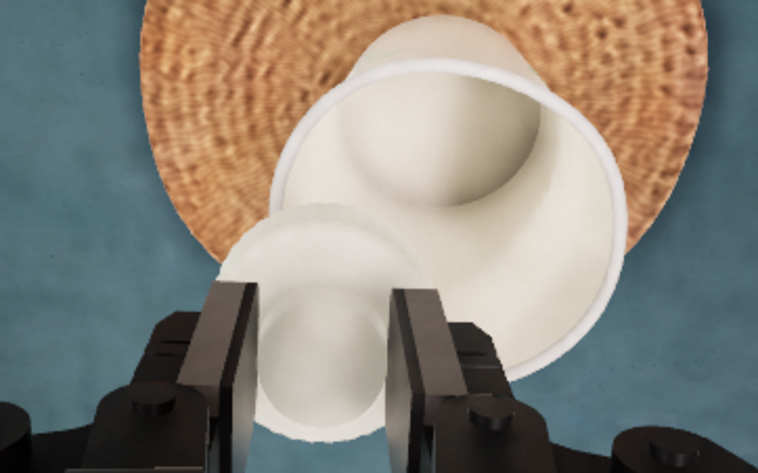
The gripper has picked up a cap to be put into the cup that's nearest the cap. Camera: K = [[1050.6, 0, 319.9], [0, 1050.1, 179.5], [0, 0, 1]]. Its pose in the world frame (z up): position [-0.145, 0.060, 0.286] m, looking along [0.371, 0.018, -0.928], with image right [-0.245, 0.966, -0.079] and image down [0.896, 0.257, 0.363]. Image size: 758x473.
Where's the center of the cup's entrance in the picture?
x=443, y=235
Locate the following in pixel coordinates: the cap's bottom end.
x=323, y=310
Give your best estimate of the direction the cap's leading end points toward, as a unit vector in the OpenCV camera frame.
[0.01, -0.18, 0.98]
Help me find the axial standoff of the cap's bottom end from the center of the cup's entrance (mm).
34.7 mm
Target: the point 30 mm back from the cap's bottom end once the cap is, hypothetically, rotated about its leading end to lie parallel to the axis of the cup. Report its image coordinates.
x=308, y=408
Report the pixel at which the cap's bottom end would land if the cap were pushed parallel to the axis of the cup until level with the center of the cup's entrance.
x=336, y=229
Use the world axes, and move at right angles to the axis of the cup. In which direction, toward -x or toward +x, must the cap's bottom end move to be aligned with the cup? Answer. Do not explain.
-x
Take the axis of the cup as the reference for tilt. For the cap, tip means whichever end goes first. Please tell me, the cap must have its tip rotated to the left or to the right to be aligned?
To the right.
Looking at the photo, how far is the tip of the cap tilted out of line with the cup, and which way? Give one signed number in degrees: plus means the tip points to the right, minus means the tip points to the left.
-4°
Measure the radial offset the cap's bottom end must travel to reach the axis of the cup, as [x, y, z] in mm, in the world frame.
[-4.8, 21.2, 0.0]
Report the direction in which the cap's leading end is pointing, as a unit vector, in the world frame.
[0.20, -0.02, -0.98]
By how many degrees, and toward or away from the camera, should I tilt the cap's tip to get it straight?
11 degrees, toward the camera.
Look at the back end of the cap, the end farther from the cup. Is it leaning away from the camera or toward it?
Toward it
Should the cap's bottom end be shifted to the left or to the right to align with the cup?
Right
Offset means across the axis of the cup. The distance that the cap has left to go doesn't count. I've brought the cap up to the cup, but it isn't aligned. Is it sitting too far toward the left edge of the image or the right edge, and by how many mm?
The left edge, 21.8 mm
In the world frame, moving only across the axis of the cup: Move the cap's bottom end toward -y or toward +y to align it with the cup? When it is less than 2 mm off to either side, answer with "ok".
+y
